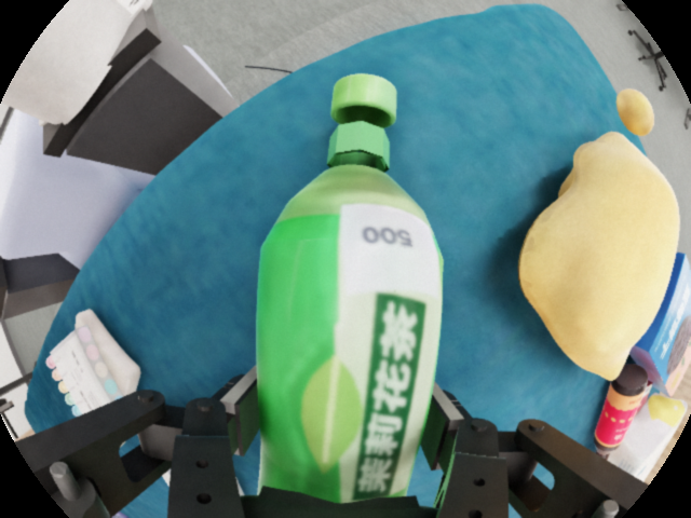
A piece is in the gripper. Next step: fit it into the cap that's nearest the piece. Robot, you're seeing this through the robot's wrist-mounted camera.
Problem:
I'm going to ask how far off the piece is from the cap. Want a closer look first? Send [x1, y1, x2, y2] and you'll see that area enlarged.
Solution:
[200, 70, 510, 380]
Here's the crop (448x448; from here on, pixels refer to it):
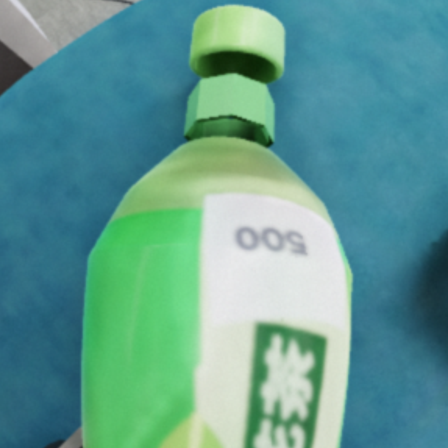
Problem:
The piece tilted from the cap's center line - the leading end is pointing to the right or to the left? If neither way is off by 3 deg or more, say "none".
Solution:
none
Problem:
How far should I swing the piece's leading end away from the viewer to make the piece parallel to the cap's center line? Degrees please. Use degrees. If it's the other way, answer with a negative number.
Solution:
-15
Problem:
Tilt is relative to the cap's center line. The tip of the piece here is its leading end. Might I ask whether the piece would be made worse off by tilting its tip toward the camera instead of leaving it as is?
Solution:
No
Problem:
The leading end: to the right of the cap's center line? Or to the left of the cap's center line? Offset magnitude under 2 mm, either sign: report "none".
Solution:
none
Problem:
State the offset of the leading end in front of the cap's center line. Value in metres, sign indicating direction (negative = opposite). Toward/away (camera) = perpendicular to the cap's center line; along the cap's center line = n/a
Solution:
+0.0057
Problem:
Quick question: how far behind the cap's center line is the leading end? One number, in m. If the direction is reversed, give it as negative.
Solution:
-0.0057
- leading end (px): (231, 99)
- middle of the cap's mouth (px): (236, 69)
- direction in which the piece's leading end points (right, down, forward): [0.08, -0.98, 0.16]
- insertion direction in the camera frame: [0.09, -0.99, -0.10]
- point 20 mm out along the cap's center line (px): (231, 126)
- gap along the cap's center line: 0.0131 m
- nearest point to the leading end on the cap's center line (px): (233, 105)
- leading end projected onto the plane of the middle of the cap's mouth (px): (234, 62)
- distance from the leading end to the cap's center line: 0.0057 m
